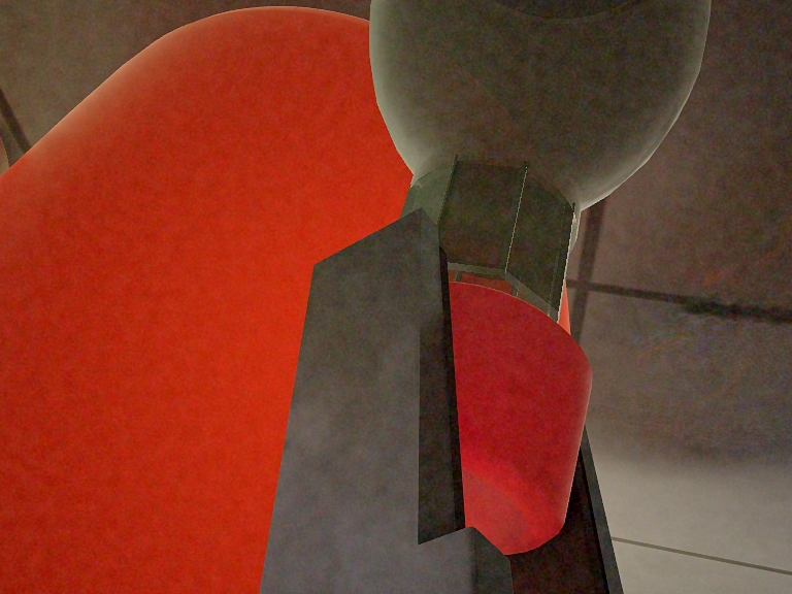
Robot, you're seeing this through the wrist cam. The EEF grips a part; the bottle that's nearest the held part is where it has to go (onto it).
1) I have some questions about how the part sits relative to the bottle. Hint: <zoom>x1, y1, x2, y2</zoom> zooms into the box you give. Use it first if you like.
<zoom>290, 170, 640, 520</zoom>
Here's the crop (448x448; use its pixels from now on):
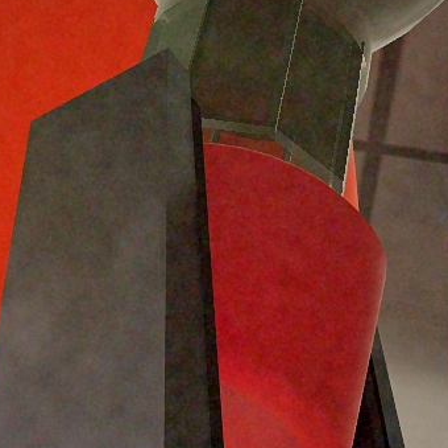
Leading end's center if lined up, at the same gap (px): (218, 225)

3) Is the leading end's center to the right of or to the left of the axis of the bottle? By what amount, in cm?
0.2 cm right

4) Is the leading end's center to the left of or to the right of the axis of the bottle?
Right

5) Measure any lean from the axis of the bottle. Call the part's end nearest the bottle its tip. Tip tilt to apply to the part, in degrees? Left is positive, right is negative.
+4°
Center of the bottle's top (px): (226, 194)
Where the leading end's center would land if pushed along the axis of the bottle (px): (244, 197)
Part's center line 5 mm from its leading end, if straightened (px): (229, 268)
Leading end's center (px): (237, 228)
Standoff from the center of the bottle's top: 0.4 cm
